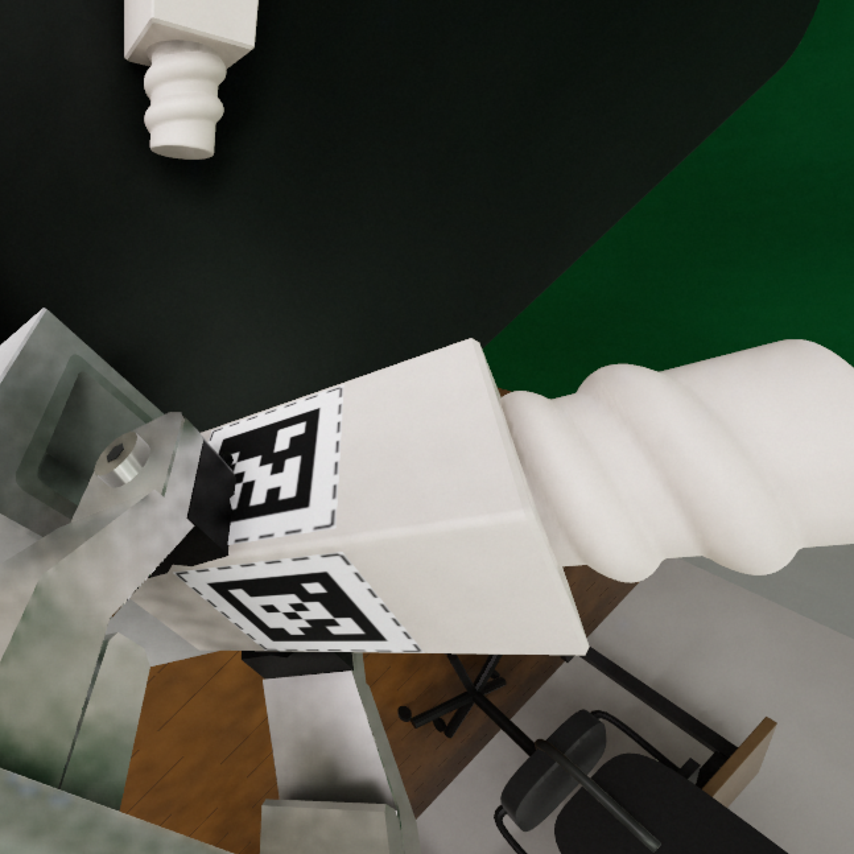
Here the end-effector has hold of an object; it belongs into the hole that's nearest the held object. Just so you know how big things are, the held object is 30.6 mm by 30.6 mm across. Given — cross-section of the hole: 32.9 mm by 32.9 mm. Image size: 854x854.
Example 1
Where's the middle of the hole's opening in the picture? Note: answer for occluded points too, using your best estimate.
(117,459)

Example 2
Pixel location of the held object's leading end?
(175,545)

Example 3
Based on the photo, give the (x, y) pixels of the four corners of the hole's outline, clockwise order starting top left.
(80,368), (172,446), (157,556), (34,477)

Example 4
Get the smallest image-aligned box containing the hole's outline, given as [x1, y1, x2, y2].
[34, 368, 172, 556]

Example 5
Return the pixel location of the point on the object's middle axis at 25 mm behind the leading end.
(279,528)

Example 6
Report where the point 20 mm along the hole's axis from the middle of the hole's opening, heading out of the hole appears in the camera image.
(184,422)

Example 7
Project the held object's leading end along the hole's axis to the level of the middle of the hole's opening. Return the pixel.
(151,554)

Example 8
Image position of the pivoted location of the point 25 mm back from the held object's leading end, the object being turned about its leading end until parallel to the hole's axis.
(277,505)

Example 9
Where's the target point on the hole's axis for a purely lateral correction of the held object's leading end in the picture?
(139,447)

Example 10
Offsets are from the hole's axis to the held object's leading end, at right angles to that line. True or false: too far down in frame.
True

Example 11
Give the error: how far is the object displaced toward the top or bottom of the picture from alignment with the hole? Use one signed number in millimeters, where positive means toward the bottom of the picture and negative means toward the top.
+22.3 mm

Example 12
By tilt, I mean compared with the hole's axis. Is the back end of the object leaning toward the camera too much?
Yes

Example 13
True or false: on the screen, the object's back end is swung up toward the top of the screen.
False

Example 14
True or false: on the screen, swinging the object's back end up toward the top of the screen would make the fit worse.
False

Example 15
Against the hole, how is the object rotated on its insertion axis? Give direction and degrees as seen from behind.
Clockwise 6°

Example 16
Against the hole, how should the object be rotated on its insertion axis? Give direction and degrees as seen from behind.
Anticlockwise 6°

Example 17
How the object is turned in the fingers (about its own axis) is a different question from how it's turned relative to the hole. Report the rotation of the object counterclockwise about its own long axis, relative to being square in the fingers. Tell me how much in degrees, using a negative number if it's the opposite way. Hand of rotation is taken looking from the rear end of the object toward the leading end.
-1

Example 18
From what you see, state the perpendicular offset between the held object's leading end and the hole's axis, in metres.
0.0224 m
